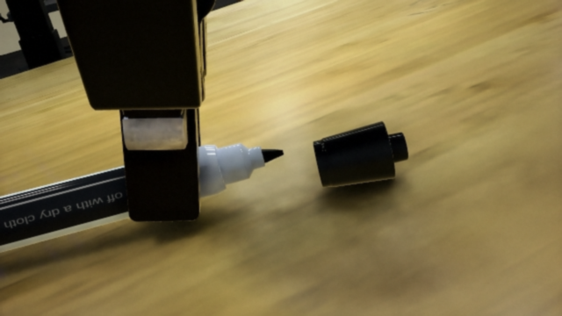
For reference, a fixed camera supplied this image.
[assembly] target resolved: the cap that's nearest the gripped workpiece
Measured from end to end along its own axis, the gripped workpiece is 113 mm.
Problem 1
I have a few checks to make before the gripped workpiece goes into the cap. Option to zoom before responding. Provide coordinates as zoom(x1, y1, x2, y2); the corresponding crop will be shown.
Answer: zoom(150, 70, 340, 260)
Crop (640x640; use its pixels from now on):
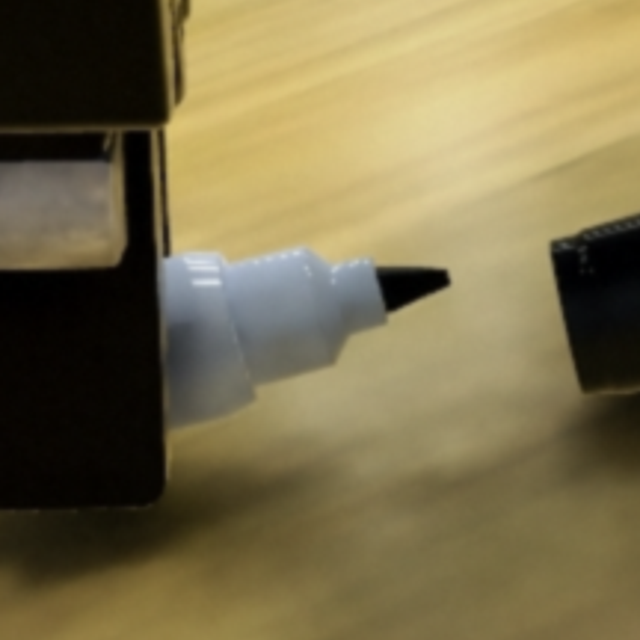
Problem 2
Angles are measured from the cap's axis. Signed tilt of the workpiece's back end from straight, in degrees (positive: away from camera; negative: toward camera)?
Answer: -4°
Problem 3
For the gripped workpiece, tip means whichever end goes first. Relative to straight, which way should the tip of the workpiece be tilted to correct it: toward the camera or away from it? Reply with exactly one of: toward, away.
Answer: toward
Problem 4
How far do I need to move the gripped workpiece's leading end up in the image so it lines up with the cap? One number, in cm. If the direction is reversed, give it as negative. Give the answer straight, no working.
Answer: -0.65
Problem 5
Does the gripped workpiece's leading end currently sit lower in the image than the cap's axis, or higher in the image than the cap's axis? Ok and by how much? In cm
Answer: higher, 0.65 cm
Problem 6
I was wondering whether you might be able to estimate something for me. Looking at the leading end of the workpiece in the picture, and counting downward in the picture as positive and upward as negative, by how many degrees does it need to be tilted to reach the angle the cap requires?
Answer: +2°
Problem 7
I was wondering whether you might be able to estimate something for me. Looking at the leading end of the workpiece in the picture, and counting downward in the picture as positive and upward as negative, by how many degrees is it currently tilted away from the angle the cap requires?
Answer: -2°
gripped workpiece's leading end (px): (448, 274)
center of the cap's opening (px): (565, 319)
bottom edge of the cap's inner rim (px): (580, 386)
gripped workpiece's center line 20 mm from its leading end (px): (247, 326)
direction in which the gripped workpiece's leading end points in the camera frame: [0.97, -0.25, -0.01]
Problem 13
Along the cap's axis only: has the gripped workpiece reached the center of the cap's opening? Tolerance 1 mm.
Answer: no
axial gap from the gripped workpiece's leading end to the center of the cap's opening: 1.01 cm
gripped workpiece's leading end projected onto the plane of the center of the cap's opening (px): (551, 251)
